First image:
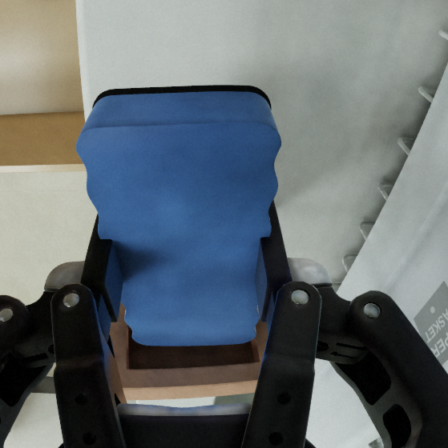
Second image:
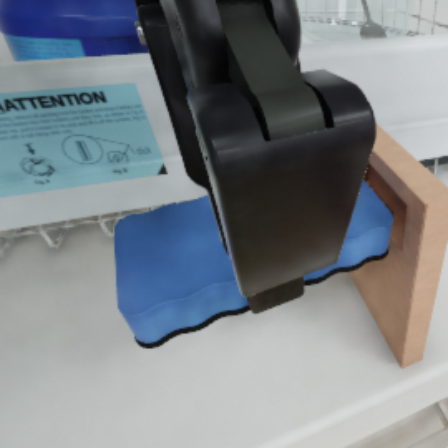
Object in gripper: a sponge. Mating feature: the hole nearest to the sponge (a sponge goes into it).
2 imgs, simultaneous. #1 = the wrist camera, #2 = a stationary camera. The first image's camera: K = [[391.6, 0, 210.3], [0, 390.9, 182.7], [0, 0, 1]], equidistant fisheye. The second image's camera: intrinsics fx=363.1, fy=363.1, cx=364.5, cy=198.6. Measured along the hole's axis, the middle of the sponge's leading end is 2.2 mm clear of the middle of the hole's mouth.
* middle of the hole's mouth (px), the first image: (191, 341)
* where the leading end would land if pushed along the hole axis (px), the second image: (373, 203)

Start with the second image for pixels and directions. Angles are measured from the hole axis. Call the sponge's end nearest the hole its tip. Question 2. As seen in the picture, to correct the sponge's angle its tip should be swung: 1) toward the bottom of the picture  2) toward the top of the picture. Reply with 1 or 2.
1

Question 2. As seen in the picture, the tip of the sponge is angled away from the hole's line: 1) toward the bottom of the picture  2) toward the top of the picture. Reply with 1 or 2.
2

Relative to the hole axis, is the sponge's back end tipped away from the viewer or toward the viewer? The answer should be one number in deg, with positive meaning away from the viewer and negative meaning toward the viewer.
-3
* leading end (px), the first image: (195, 325)
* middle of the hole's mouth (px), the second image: (375, 194)
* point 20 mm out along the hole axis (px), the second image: (336, 203)
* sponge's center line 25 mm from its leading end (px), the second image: (322, 218)
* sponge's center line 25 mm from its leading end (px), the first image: (192, 293)
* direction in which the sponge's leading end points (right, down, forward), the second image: [0.87, -0.27, 0.40]

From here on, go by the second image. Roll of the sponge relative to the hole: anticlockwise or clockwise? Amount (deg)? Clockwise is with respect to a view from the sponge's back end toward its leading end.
5° clockwise

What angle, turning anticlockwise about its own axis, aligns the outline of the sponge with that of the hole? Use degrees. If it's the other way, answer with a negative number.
5

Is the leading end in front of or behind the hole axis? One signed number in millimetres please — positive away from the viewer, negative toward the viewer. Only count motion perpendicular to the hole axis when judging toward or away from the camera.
5.9

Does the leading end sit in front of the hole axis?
no
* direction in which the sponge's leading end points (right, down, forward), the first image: [0.01, 0.79, 0.61]
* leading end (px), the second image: (369, 204)
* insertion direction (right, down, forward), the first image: [-0.06, 0.79, 0.61]
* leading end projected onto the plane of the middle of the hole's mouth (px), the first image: (195, 328)
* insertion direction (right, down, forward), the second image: [0.91, -0.23, 0.35]
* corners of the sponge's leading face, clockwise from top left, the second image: (349, 162), (396, 217), (391, 249), (347, 193)

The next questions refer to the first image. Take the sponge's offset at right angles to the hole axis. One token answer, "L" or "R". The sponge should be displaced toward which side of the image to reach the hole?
L

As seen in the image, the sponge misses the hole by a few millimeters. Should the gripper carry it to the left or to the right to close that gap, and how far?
To the left, 1.2 mm
